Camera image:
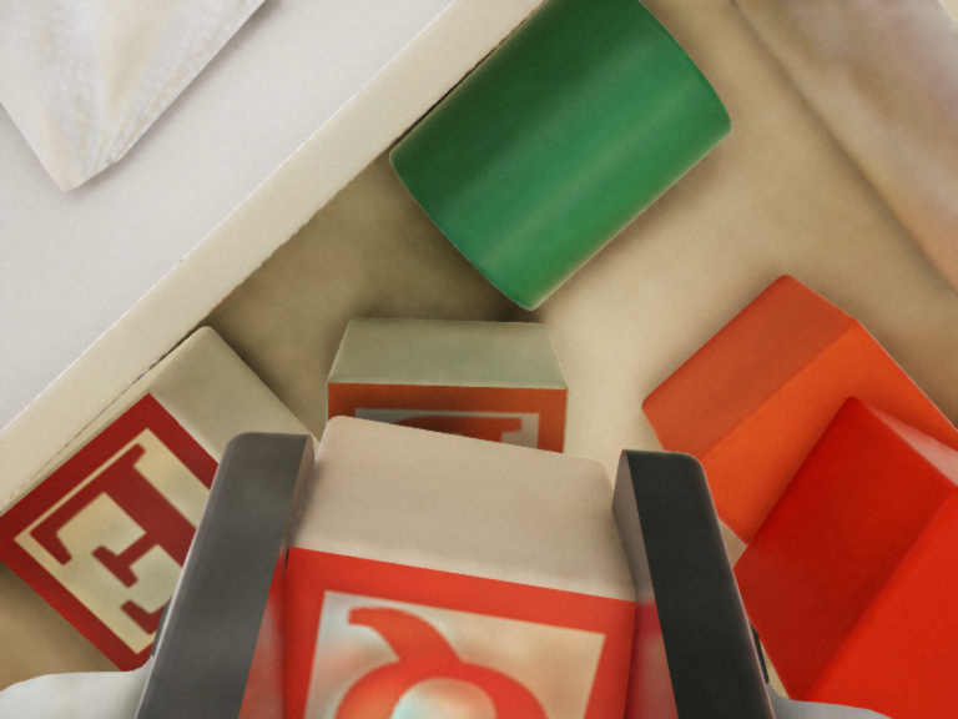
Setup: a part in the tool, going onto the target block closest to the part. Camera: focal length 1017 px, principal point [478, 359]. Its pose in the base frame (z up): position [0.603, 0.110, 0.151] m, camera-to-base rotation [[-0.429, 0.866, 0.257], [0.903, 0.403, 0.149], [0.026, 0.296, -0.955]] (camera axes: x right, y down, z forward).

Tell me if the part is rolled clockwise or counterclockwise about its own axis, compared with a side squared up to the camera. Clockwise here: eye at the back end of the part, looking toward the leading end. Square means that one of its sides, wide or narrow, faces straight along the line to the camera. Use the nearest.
clockwise
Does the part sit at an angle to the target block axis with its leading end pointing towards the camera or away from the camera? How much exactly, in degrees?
0°
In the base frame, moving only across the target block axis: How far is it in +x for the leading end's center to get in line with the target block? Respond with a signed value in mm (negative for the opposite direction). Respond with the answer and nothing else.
-0.3
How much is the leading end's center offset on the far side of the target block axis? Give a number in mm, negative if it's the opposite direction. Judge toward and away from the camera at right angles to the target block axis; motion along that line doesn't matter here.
0.3
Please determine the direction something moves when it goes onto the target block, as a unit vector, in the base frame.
[0.00, 0.00, -1.00]
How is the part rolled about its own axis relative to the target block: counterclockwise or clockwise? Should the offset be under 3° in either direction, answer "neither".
clockwise
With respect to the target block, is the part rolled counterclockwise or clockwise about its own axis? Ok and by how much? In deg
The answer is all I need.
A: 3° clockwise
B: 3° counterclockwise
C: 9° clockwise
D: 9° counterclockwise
C
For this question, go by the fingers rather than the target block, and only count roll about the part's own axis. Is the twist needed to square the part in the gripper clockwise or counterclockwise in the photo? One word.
counterclockwise
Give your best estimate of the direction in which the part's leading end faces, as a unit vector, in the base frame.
[0.00, 0.00, -1.00]
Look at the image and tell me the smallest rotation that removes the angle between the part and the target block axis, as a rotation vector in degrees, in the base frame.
[0, 0, 0]
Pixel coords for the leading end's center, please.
[444, 560]
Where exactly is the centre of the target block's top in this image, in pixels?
[444, 495]
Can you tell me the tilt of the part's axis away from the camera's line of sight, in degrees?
28°
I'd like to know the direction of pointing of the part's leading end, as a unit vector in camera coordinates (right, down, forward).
[-0.02, -0.29, 0.96]
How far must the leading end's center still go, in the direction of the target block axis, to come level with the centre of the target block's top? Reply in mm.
16.4 mm
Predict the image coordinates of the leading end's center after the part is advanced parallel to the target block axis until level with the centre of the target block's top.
[445, 497]
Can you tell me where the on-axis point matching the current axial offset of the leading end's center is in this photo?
[443, 558]
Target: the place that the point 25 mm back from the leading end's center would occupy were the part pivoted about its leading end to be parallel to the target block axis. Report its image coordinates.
[442, 700]
